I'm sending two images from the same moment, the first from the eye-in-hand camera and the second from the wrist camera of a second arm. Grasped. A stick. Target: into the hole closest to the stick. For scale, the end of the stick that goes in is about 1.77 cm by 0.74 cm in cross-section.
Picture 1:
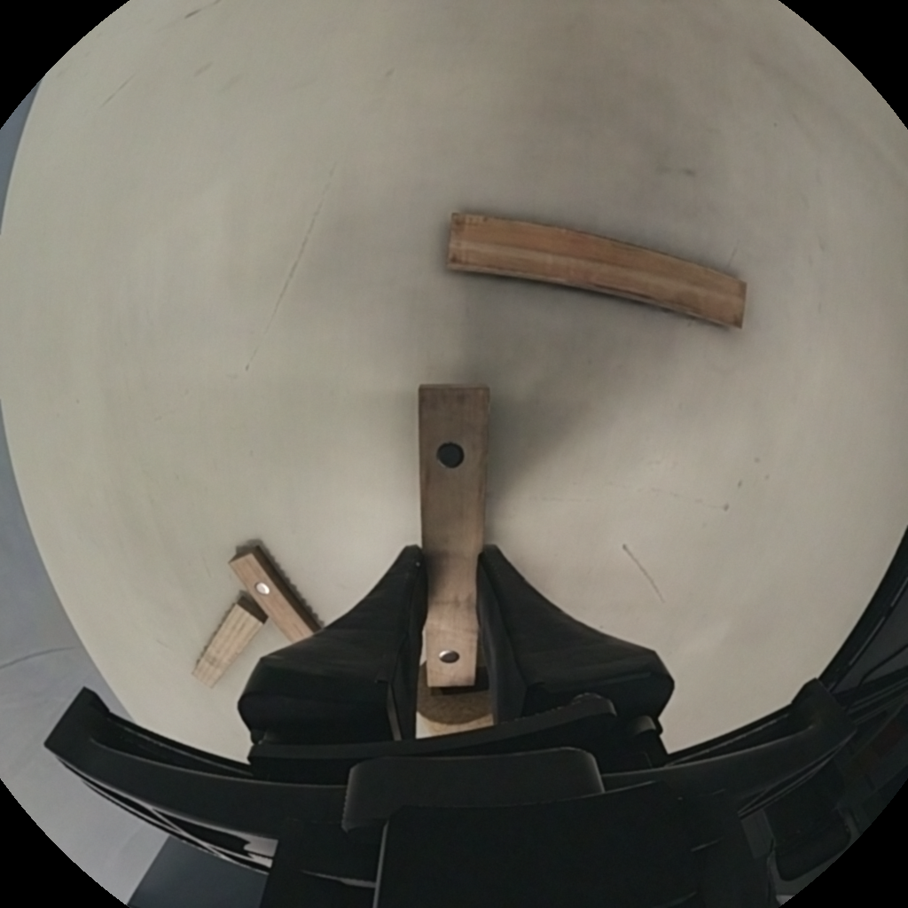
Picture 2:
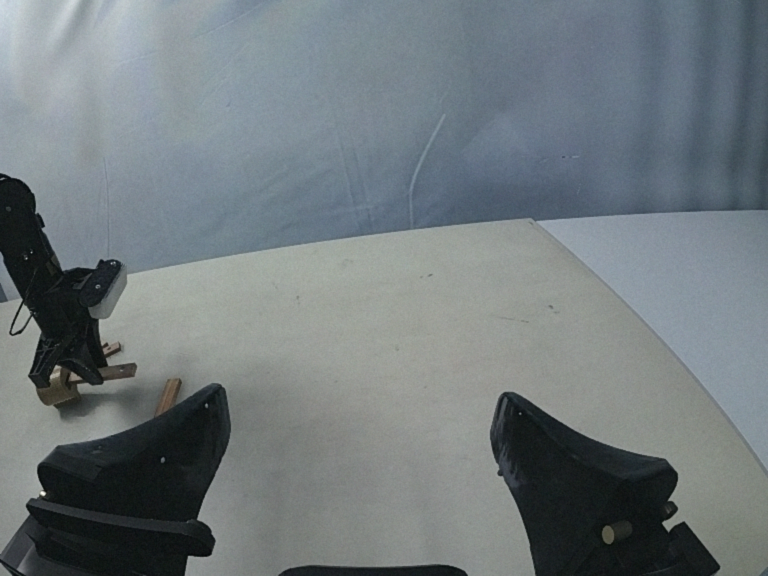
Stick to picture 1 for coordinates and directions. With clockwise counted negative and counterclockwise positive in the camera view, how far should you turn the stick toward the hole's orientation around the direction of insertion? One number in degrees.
-4.4°
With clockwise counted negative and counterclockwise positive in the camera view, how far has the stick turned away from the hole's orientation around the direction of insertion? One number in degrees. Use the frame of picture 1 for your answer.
+4.4°
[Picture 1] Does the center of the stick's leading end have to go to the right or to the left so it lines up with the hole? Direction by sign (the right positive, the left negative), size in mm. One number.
3
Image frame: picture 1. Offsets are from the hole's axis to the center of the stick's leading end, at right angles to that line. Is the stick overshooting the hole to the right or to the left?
left
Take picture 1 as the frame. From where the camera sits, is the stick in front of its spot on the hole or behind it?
in front
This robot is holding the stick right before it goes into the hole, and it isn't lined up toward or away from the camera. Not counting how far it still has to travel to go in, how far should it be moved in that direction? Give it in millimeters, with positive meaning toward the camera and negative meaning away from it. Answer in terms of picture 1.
-2 mm
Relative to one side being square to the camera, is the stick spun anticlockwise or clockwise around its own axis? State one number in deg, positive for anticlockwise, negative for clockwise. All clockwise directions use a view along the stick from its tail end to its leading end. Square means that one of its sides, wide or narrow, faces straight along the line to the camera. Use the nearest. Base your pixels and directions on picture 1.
1.8
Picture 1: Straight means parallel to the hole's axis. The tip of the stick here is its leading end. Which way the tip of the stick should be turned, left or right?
It should be turned to the right.
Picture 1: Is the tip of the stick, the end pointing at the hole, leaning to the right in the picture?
No
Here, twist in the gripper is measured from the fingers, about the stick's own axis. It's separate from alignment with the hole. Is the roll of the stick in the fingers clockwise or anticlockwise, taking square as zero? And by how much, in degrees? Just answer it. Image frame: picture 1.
Anticlockwise, 0.3 degrees
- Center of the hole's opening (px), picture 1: (459, 681)
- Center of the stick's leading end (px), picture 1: (450, 679)
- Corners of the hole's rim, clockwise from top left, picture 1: (432, 672), (488, 665), (489, 690), (430, 696)
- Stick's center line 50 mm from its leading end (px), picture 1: (451, 580)
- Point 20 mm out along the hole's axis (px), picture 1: (447, 650)
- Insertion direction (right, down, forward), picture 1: [0.23, 0.92, 0.31]
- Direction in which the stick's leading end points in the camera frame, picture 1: [-0.01, 0.95, 0.31]
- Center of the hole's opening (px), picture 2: (69, 381)
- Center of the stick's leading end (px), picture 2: (71, 378)
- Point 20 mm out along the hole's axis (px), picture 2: (80, 377)
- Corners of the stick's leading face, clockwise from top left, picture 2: (71, 371), (74, 375), (70, 385), (67, 381)
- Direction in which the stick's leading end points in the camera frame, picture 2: [-0.97, 0.18, -0.17]
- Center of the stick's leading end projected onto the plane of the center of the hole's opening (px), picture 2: (68, 379)
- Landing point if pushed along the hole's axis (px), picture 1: (454, 686)
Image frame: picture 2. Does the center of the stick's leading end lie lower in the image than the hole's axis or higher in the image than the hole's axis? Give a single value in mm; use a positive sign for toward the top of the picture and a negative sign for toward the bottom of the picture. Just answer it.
3
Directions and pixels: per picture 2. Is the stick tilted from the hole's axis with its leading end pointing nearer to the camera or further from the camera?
Further
